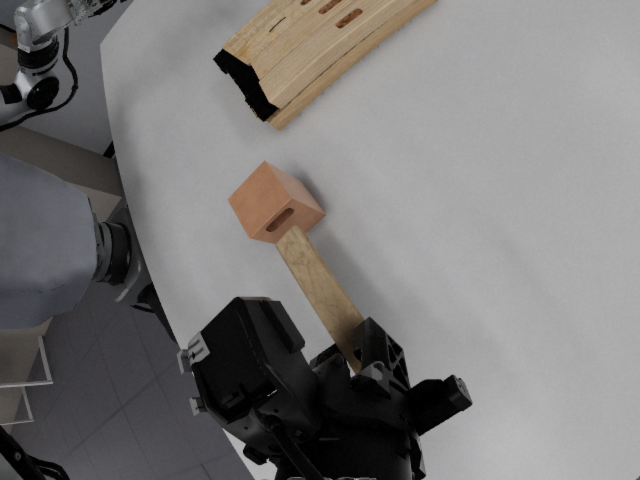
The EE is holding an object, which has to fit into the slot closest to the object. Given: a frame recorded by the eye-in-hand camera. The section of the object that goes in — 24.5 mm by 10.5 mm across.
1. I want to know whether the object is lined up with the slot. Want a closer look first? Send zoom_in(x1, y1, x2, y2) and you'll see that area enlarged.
zoom_in(220, 180, 410, 370)
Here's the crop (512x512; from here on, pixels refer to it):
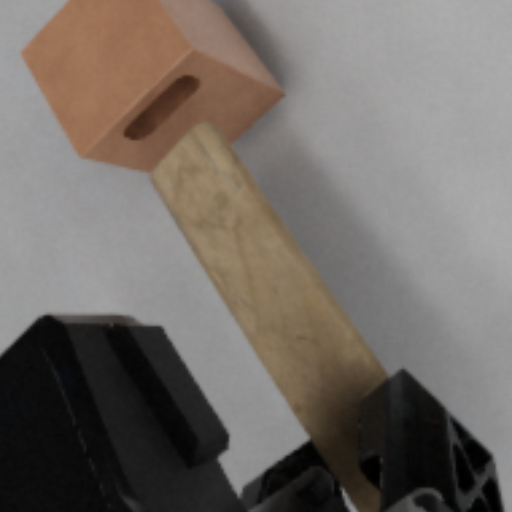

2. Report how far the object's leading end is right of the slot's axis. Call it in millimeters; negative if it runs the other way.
-1.9

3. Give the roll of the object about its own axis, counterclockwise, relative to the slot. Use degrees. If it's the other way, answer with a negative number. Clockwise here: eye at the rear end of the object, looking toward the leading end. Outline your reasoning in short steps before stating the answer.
Across its leading end, its midline runs from (154, 180) to (210, 120)
Matched to the slot, that would run from (151, 180) to (213, 121)
So it's rolled about 6° counterclockwise
So: 6

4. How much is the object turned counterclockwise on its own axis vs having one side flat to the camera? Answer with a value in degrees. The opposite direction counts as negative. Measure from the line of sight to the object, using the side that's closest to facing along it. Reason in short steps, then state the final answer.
Across its leading end, its midline runs from (154, 180) to (210, 120)
Square to the camera, that would run from (144, 175) to (219, 127)
So it's rolled about 27° counterclockwise
So: 27

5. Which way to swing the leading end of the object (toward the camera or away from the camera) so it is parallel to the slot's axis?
toward

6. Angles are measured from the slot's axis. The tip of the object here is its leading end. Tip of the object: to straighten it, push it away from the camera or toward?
Toward

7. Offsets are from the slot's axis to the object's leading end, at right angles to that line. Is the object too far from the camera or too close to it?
Too far from the camera, by 5.3 mm.
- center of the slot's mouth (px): (161, 108)
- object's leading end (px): (181, 151)
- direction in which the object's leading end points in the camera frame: [-0.51, -0.73, 0.45]
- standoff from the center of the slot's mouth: 11.6 mm
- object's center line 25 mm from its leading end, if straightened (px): (229, 222)
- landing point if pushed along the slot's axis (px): (161, 119)
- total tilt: 5°
